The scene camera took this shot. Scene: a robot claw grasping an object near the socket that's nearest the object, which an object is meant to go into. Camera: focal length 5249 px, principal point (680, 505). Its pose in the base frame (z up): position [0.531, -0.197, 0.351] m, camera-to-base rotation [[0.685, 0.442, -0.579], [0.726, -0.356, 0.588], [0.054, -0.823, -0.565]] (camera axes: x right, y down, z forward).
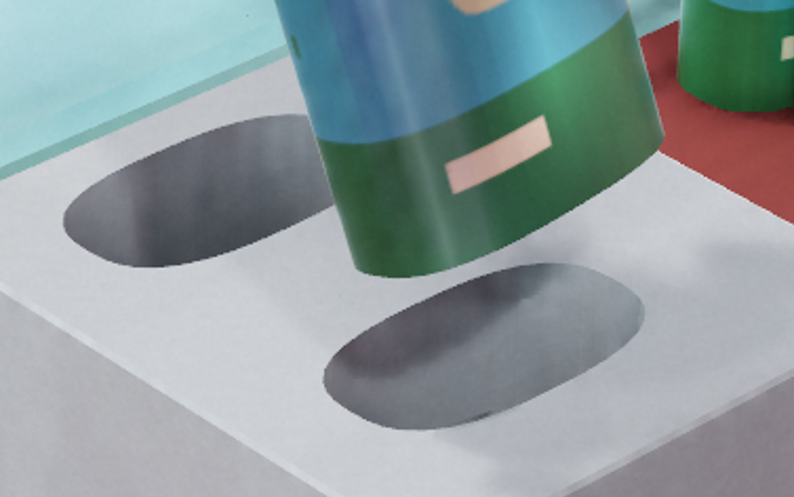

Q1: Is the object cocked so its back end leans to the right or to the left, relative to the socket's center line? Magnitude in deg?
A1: Left, 17°

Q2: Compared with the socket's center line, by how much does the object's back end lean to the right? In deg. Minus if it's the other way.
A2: -17

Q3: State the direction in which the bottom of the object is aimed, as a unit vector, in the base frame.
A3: [0.33, 0.10, -0.94]

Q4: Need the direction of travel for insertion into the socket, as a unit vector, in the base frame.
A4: [0.00, 0.00, -1.00]

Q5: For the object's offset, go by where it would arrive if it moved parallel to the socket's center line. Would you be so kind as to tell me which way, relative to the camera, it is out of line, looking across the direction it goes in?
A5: Toward the camera

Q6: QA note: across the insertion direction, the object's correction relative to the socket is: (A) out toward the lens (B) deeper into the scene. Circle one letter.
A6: B

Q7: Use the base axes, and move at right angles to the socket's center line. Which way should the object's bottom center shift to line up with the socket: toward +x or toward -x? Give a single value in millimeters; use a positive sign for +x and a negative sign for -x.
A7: -2.7

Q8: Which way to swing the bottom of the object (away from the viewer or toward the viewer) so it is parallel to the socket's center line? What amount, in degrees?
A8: Away, 10°

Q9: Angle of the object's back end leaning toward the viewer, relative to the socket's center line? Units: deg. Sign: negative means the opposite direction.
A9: -10

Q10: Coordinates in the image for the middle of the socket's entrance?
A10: (485, 344)

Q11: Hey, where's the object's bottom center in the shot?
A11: (510, 198)

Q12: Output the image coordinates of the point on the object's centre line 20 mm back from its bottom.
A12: (460, 24)

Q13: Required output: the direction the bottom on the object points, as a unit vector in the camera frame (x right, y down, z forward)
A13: [0.25, 0.88, 0.40]

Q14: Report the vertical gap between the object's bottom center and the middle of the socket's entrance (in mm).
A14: 19.7 mm

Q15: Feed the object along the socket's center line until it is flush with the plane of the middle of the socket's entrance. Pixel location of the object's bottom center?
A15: (504, 354)

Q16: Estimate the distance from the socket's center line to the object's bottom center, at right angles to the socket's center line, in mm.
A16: 2.7 mm
